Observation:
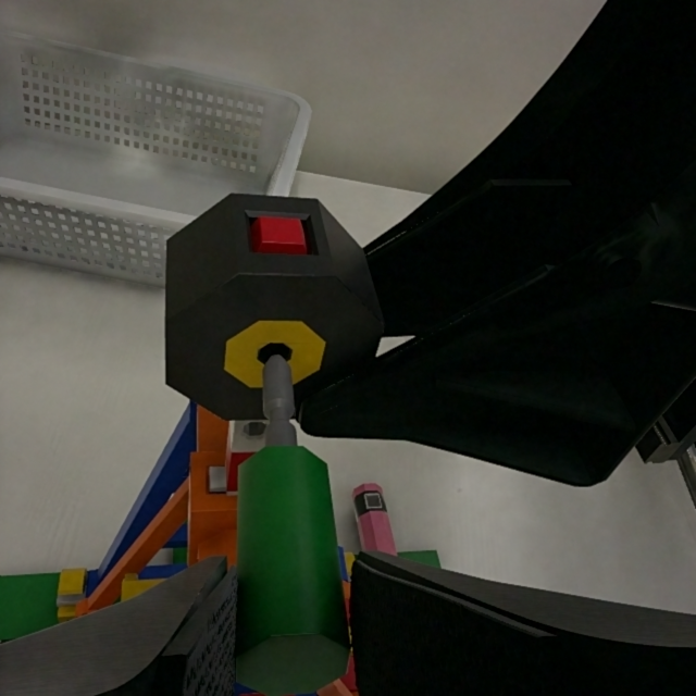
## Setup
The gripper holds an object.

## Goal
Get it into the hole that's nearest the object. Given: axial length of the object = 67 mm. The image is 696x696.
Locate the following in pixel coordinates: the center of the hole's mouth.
(274, 355)
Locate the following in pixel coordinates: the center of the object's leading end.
(276, 359)
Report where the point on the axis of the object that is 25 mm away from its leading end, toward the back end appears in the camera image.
(280, 442)
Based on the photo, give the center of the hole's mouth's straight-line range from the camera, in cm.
15.1 cm
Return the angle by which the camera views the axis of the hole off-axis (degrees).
48
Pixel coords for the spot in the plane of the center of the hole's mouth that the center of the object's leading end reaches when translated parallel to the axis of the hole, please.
(272, 335)
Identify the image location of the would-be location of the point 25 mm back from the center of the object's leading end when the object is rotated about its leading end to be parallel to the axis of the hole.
(290, 458)
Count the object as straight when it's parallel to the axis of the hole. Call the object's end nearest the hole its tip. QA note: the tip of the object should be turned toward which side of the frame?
Left
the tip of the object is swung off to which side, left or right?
right
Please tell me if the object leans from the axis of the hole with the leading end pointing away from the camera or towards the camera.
away
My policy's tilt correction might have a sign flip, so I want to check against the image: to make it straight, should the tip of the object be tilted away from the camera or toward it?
The tip should be tilted toward the camera.
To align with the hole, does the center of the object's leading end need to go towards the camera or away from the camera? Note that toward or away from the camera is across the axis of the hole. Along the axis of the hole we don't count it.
away
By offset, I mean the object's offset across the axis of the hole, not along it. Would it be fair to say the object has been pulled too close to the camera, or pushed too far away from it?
pulled
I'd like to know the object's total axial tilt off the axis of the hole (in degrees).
12
